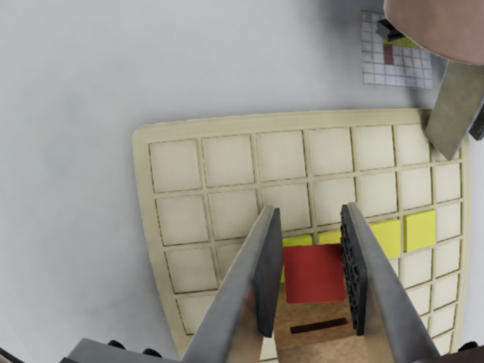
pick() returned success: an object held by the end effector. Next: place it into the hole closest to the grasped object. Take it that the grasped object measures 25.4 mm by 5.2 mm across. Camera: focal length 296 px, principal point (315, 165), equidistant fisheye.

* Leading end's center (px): (315, 301)
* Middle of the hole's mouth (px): (319, 325)
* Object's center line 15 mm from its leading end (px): (313, 268)
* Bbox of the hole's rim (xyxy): [289, 317, 349, 334]
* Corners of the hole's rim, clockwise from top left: (289, 327), (345, 317), (349, 323), (291, 334)
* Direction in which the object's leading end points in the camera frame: [0.06, 0.96, -0.26]
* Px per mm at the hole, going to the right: 2.2
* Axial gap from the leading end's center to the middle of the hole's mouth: 13 mm
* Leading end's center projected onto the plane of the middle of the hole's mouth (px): (318, 325)
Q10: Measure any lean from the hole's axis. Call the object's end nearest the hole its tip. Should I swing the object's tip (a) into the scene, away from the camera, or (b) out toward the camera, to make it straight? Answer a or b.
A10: a
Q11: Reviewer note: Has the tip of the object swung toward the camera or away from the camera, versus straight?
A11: The tip has swung 18.1° toward the camera.
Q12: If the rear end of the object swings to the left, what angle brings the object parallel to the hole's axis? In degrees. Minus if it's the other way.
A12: 1.4
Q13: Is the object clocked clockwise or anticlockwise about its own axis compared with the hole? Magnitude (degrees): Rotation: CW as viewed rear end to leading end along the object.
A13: 13.4 deg clockwise
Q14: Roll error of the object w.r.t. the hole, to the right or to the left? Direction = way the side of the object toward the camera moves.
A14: Left
